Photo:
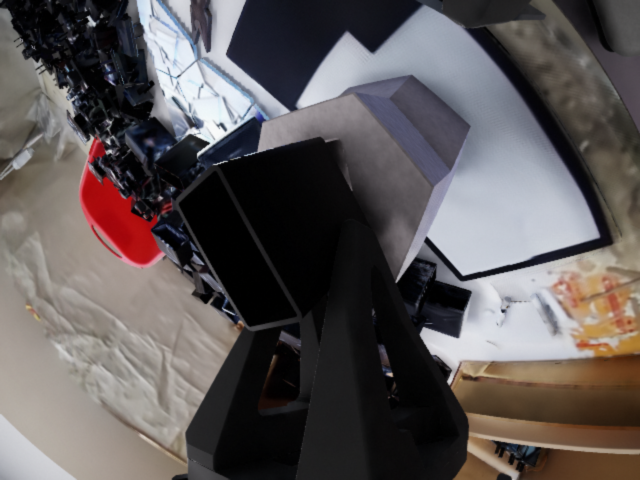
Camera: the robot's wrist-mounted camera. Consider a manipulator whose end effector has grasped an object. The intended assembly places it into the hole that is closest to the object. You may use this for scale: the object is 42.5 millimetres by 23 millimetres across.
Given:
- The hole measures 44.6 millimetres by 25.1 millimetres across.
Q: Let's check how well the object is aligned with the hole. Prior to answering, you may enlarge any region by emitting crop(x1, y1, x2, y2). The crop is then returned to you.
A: crop(160, 30, 430, 300)
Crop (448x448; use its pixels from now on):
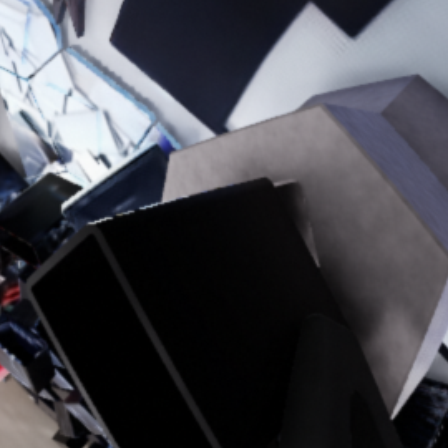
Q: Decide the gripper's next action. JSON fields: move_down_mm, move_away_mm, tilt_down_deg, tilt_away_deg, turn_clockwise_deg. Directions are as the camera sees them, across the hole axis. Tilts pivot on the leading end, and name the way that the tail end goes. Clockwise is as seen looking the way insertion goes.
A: {"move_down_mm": 0.4, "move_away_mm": 2.9, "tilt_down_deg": -4, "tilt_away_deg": 0, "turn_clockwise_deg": 16}
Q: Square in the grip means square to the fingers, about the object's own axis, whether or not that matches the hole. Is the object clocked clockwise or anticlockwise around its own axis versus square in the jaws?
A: anticlockwise
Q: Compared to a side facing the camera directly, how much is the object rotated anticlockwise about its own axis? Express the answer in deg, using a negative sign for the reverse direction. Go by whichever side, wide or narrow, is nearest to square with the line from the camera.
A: -3
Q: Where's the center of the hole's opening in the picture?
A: (273, 283)
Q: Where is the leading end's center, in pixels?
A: (275, 280)
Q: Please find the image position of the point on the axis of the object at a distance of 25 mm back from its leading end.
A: (213, 317)
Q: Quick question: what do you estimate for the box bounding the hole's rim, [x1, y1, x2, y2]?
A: [208, 176, 340, 375]
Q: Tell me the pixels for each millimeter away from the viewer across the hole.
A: 3.6
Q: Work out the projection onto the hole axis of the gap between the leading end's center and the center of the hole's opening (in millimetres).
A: 3 mm
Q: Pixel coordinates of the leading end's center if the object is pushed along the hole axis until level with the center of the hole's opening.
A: (282, 277)
